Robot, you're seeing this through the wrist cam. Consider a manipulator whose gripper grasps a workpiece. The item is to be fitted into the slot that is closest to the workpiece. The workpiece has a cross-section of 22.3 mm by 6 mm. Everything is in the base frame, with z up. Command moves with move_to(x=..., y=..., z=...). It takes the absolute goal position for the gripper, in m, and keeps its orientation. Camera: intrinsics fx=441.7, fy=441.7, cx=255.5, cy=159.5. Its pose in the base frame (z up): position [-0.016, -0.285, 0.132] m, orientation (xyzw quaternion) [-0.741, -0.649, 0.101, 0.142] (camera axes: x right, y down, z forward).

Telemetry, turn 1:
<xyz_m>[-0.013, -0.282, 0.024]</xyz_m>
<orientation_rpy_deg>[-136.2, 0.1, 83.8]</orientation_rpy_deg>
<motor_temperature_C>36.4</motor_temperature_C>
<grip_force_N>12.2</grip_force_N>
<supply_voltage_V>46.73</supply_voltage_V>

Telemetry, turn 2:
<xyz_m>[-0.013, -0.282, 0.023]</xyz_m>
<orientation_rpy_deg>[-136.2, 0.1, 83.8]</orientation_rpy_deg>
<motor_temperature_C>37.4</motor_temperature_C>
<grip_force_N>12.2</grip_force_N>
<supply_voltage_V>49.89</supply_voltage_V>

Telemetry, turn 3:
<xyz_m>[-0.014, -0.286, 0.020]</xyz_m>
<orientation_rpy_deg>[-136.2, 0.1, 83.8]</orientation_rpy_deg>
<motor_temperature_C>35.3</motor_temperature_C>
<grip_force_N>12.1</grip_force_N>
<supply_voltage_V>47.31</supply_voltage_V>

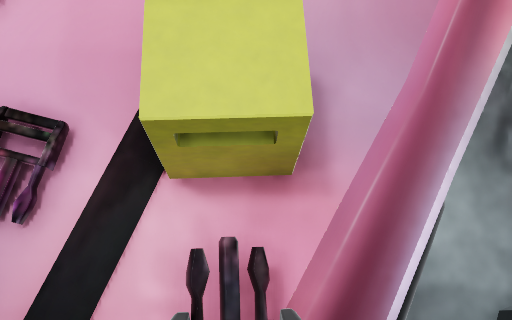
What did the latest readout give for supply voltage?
47.31 V
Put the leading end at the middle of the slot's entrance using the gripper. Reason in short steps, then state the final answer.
Now at [-0.014, -0.286, 0.020]
Move by [-0.023, 0.002, 0.008]
x: -0.014 - 0.023 = -0.037
y: -0.286 + 0.002 = -0.284
z: 0.020 + 0.008 = 0.028
=> move_to(x=-0.037, y=-0.284, z=0.028)
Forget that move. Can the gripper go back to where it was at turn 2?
move_to(x=-0.013, y=-0.282, z=0.023)
